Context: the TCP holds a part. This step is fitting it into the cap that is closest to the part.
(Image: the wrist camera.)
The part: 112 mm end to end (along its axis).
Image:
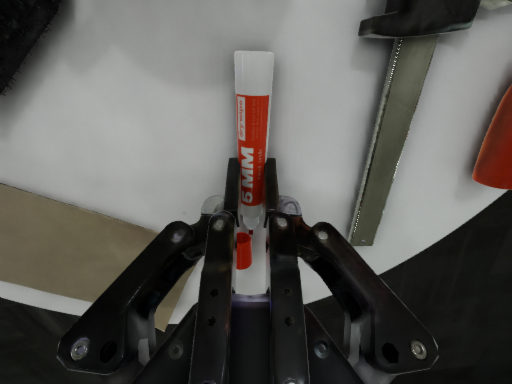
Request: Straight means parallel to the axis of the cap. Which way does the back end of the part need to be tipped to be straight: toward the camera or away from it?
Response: The back end needs to be tipped away from the camera.
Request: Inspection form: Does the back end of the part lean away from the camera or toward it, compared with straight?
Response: The back end leans 5.3° toward the camera.
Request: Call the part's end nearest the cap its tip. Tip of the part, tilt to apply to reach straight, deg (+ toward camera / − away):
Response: 5.3°
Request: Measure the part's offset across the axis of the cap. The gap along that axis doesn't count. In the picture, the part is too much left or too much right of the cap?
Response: Too much right
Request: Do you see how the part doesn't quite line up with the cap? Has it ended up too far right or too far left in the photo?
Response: It's ended up too far right.
